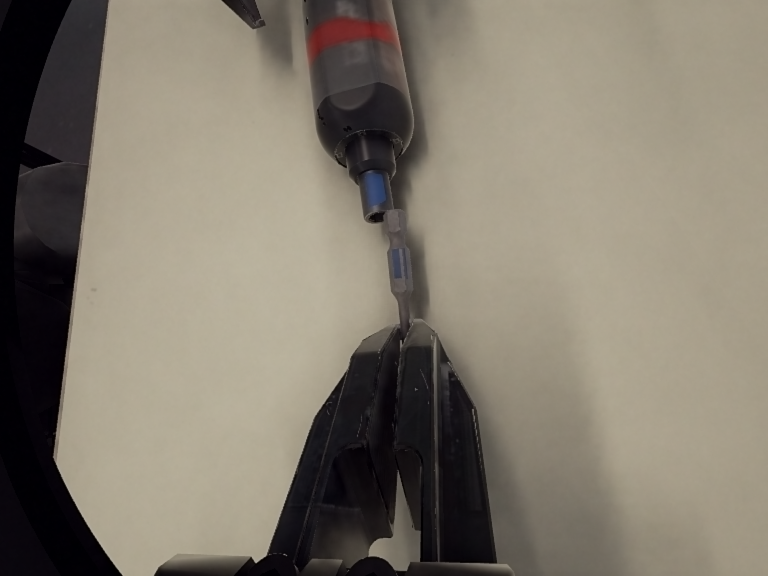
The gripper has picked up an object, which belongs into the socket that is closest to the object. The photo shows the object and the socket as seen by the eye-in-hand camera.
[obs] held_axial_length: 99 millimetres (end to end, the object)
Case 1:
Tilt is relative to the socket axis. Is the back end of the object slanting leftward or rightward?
It slants leftward.
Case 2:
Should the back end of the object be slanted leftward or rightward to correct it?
It should be slanted rightward.
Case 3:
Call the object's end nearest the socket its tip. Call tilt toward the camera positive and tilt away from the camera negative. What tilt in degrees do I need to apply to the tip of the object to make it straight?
-11°
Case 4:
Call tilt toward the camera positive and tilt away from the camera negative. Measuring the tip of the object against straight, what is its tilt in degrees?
+11°
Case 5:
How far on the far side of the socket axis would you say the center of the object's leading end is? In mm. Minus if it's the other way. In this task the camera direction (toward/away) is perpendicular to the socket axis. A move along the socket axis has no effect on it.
-5.0
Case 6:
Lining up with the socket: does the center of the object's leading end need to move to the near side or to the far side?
Far side
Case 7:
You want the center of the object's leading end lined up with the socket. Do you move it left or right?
Left
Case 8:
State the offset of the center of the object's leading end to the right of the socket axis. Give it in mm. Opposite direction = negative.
4.9
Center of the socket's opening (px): [379, 217]
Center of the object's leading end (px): [393, 211]
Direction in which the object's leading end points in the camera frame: [-0.10, -0.99, 0.02]
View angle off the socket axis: 66 deg
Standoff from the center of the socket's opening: 0.8 mm
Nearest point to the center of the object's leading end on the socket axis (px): [379, 219]
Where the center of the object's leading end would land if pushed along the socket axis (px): [393, 208]
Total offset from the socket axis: 7.0 mm
